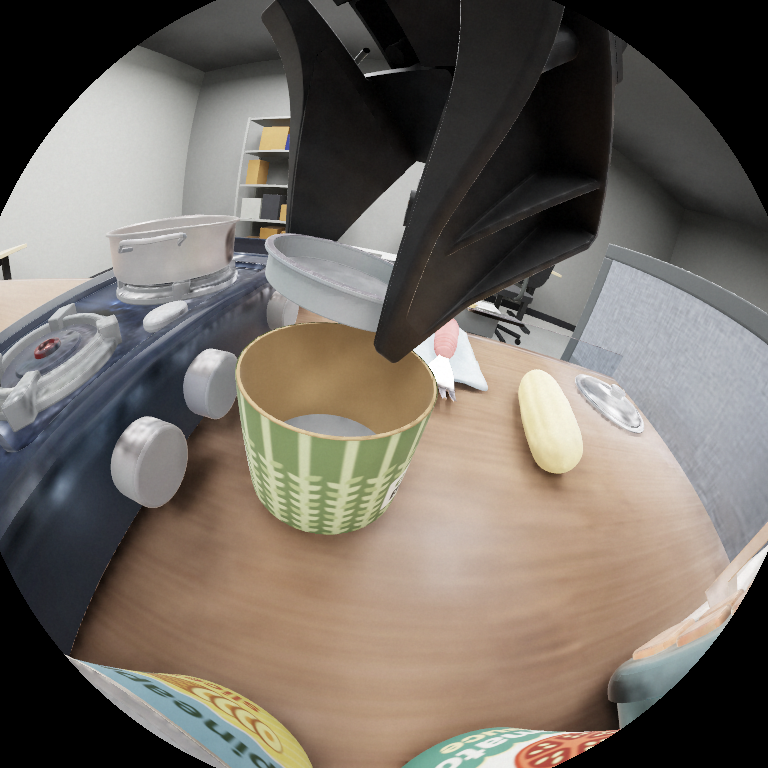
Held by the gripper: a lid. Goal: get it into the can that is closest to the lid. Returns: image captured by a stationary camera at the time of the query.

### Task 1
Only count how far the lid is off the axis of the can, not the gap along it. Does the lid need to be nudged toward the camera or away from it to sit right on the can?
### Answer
Toward it
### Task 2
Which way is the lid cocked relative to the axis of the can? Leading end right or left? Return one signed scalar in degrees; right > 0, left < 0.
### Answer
-11.2
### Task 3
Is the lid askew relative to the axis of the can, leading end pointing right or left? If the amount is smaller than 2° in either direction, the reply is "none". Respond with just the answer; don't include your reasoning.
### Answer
Left
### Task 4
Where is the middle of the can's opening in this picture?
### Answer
[338, 364]
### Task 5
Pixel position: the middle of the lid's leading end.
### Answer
[345, 290]
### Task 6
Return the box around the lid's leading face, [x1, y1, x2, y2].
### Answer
[264, 260, 420, 335]
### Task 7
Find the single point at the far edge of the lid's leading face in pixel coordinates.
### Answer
[349, 271]
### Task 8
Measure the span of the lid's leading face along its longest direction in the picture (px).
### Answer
165 px
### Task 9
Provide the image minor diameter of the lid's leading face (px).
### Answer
53 px
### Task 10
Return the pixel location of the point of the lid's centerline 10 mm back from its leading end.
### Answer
[355, 265]
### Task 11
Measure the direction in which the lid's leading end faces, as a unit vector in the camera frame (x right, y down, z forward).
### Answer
[-0.39, 0.76, 0.52]
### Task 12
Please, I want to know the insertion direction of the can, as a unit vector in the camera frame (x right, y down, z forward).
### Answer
[-0.20, 0.81, 0.56]
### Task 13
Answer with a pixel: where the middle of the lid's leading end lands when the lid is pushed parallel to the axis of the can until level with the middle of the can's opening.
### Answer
[339, 331]
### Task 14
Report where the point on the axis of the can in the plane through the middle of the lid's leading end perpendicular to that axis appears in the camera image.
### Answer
[346, 316]
